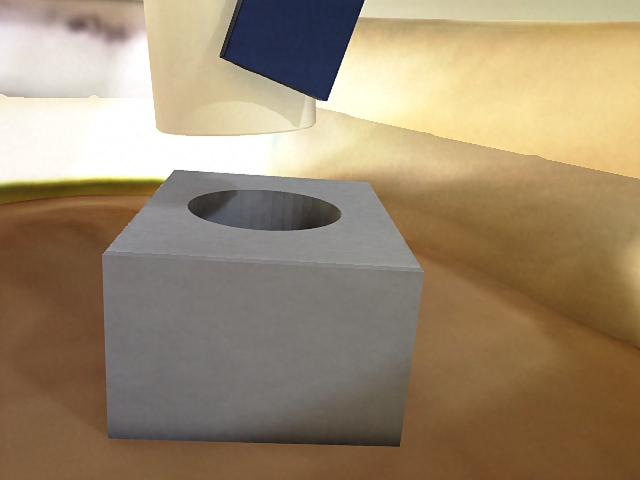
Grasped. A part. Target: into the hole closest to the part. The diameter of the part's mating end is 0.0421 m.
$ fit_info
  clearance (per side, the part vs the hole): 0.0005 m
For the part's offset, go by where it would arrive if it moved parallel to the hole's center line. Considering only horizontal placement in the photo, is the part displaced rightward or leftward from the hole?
It's displaced leftward.
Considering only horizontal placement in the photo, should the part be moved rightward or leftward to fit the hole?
It should be moved rightward.
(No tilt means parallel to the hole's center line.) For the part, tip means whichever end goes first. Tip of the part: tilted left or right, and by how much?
Right by 5.7°
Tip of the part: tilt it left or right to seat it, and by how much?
Left by 5.7°
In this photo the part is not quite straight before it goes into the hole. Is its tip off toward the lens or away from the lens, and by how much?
Toward the lens, 1.6°
